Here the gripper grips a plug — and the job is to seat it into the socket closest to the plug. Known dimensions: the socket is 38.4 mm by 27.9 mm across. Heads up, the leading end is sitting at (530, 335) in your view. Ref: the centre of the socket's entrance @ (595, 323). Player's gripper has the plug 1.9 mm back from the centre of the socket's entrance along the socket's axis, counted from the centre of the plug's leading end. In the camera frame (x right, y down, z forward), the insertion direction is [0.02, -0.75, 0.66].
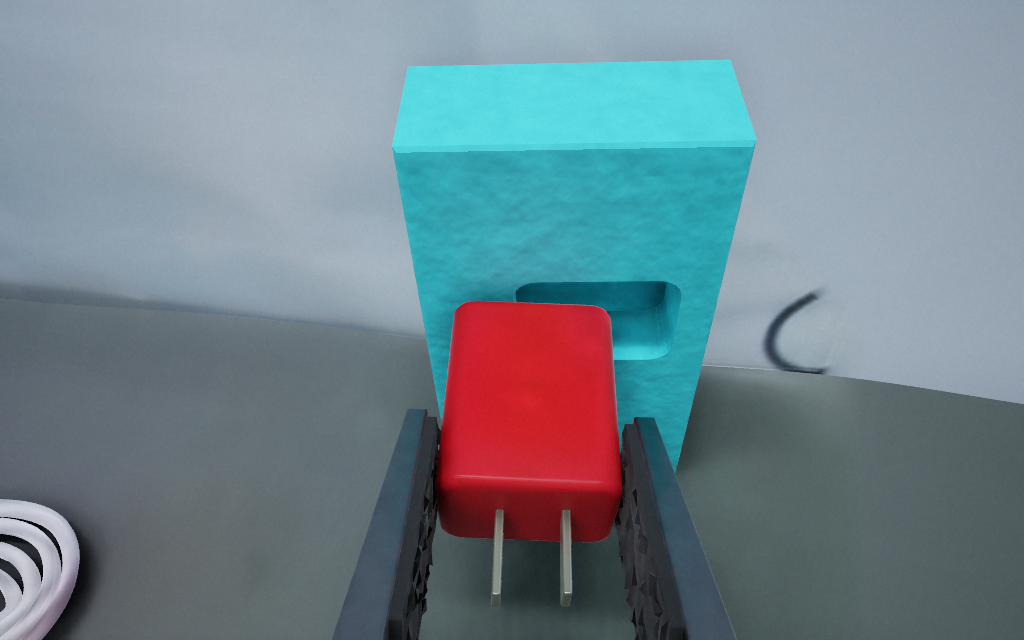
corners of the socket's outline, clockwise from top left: (512, 282), (684, 280), (669, 359), (515, 360)
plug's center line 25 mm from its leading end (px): (529, 424)
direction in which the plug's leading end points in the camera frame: [0.03, -0.76, 0.65]
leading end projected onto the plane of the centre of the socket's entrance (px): (530, 329)

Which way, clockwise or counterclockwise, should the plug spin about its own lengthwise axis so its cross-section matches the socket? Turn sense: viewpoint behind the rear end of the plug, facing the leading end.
counterclockwise

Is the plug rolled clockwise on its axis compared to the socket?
yes

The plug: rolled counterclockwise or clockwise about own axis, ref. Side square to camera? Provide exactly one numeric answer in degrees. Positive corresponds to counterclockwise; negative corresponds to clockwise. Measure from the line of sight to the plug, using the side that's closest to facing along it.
-1

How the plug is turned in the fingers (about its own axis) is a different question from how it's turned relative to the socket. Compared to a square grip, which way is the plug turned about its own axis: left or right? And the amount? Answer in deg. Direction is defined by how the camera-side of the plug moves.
1° left

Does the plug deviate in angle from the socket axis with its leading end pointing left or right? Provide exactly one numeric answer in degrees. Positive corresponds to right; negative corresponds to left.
+1

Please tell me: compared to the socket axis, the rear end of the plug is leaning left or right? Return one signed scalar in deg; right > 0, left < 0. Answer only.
-1

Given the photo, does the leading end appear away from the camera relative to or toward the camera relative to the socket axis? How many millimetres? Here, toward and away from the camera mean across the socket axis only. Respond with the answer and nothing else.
1.3 mm away

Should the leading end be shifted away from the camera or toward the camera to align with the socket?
toward
